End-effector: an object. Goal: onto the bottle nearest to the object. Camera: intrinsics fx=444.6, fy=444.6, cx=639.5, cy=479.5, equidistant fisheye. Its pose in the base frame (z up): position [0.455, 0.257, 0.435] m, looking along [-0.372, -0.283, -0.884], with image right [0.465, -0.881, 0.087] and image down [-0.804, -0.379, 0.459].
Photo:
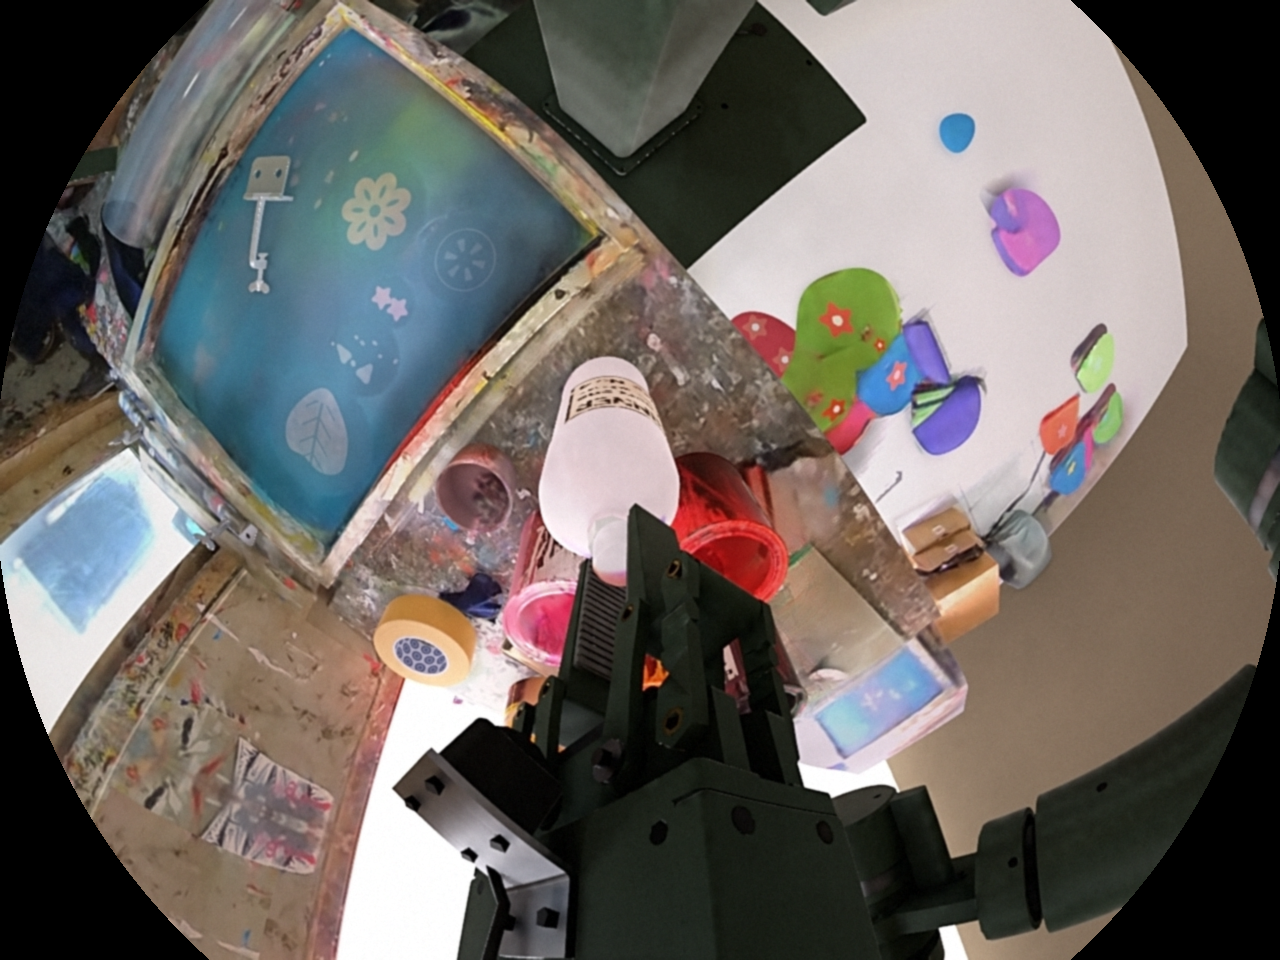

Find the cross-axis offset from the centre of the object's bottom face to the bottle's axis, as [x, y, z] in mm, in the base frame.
[-8.0, 1.8, 0.0]

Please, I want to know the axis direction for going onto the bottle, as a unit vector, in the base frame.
[0.00, 0.00, -1.00]

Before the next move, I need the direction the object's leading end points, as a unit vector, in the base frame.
[-0.01, -0.04, -1.00]

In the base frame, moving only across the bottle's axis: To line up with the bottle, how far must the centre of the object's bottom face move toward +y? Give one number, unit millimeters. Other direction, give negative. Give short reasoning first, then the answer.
Move to the right ≈ -5.6 mm, along [0.50, -0.87, 0.00]
Move further from the camera ≈ 6.1 mm, along [-0.87, -0.50, 0.00]
y: -5.6 × -0.87 + 6.1 × -0.5 = 1.8 mm
So: 1.8

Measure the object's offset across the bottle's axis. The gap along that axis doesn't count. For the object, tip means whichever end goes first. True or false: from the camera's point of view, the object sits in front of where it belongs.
True

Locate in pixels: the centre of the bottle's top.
(611, 548)

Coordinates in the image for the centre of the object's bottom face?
(623, 544)

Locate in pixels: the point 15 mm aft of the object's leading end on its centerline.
(624, 563)

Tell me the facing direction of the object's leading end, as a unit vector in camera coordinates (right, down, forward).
[-0.06, -0.44, 0.90]

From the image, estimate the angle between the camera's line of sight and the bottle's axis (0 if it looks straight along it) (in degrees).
36 degrees

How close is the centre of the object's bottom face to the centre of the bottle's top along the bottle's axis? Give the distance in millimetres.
5.6 mm

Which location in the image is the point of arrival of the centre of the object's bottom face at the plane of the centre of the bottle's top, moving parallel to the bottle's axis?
(622, 537)

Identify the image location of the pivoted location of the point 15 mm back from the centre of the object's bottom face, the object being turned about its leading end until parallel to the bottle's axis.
(625, 564)
